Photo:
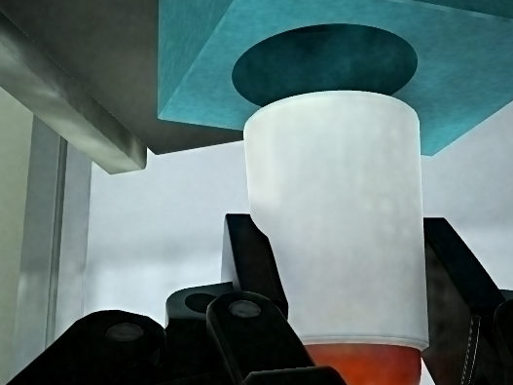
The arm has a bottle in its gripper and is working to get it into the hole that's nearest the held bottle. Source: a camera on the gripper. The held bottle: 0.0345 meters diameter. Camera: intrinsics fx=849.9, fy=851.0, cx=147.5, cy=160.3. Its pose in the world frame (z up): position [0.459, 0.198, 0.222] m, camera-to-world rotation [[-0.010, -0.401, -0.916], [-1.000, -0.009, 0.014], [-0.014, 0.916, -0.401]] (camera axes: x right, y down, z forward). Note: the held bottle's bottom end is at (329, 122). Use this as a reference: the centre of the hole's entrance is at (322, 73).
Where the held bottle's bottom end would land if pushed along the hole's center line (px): (325, 74)
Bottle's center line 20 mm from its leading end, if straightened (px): (336, 215)

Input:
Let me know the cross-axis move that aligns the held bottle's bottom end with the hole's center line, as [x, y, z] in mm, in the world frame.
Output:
[0.5, 0.6, 0.0]

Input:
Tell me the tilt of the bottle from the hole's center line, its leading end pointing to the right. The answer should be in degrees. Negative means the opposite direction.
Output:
1

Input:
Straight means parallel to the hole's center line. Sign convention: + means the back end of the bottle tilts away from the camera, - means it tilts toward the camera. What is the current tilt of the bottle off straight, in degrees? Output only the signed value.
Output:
+4

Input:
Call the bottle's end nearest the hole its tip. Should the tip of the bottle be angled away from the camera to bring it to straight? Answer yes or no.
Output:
yes

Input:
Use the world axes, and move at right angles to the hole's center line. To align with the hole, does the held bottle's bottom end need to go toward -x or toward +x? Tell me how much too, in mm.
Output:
1 mm +x
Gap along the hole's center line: 11 mm

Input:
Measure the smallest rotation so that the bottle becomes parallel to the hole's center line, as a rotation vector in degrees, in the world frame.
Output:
[0, 5, 0]
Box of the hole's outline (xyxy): [231, 23, 417, 114]
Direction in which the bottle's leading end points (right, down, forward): [0.02, -0.94, 0.33]
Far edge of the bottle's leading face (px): (331, 150)
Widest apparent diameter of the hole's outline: 186 px
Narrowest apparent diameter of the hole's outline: 89 px
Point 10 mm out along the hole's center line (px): (326, 116)
